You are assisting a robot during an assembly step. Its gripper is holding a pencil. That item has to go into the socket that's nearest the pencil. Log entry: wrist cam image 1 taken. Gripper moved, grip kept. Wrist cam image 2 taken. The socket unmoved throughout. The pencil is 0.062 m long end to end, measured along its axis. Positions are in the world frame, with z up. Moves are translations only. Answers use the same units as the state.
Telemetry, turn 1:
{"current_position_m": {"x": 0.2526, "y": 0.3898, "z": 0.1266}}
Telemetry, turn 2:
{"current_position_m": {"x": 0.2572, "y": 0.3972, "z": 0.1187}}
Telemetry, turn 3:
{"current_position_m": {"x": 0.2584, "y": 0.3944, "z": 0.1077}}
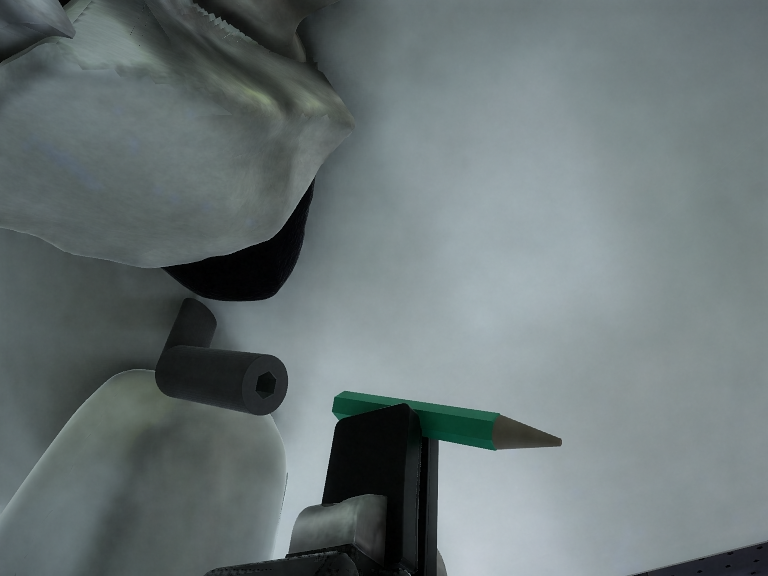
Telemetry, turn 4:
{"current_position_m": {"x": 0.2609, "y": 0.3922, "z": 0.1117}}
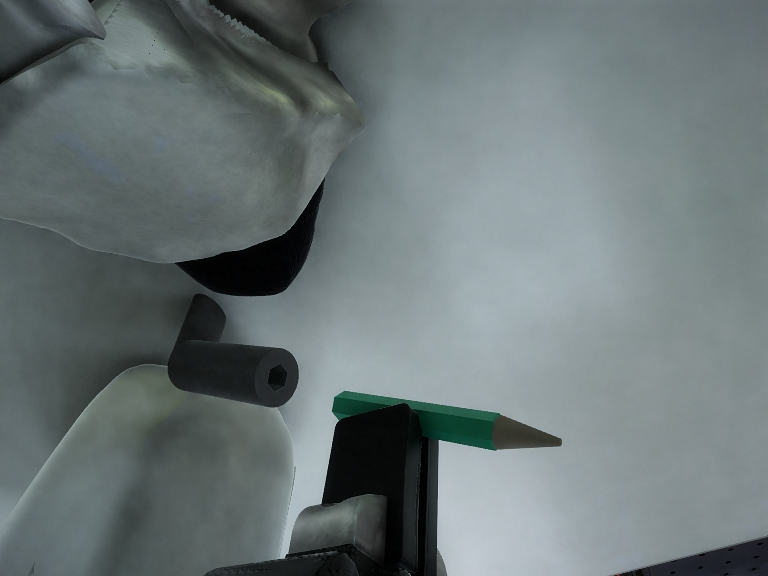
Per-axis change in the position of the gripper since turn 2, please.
{"x": 0.0037, "y": -0.0050, "z": -0.0070}
